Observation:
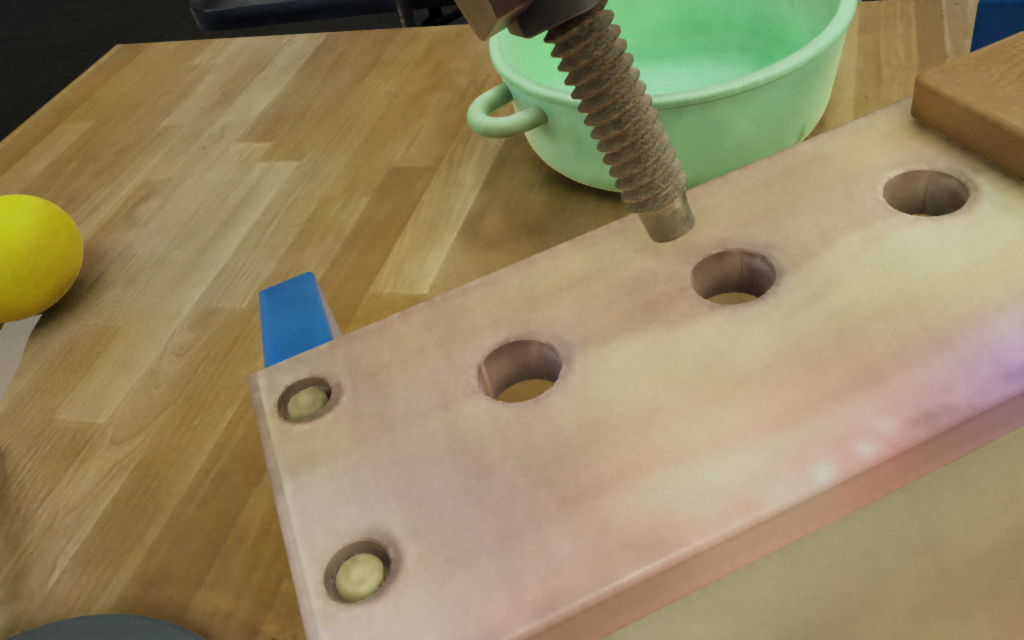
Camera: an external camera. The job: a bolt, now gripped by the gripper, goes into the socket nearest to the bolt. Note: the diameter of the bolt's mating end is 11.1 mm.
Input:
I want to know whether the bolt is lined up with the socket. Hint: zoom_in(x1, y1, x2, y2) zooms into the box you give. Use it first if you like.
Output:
zoom_in(490, 30, 840, 380)
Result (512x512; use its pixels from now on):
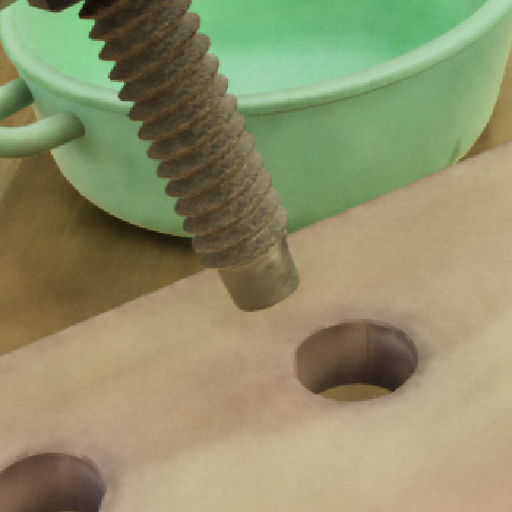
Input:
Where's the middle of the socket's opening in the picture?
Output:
[353, 358]
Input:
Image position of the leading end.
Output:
[269, 293]
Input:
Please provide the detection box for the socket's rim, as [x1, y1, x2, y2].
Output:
[293, 320, 414, 400]
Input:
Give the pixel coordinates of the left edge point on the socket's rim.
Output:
[292, 362]
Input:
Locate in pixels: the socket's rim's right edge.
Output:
[415, 354]
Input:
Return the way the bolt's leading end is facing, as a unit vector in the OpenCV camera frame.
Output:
[0.47, 0.77, 0.43]
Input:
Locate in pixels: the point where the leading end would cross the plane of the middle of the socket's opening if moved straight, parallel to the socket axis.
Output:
[273, 343]
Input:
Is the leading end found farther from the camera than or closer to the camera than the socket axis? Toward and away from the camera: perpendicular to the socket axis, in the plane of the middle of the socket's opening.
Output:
farther
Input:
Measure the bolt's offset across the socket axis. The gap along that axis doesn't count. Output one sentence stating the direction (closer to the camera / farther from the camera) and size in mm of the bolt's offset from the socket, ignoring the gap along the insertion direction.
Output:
The bolt is 3.8 mm farther from the camera.
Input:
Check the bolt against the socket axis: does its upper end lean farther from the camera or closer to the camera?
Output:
farther
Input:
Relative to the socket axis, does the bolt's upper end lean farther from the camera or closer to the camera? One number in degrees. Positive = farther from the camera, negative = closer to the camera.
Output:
11
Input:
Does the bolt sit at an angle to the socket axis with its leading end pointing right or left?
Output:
right
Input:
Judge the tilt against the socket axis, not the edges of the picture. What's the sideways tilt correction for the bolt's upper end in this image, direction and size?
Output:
Right, 18°
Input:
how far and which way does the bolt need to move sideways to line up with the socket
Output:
9.2 mm right
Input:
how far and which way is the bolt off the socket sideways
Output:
9.2 mm left
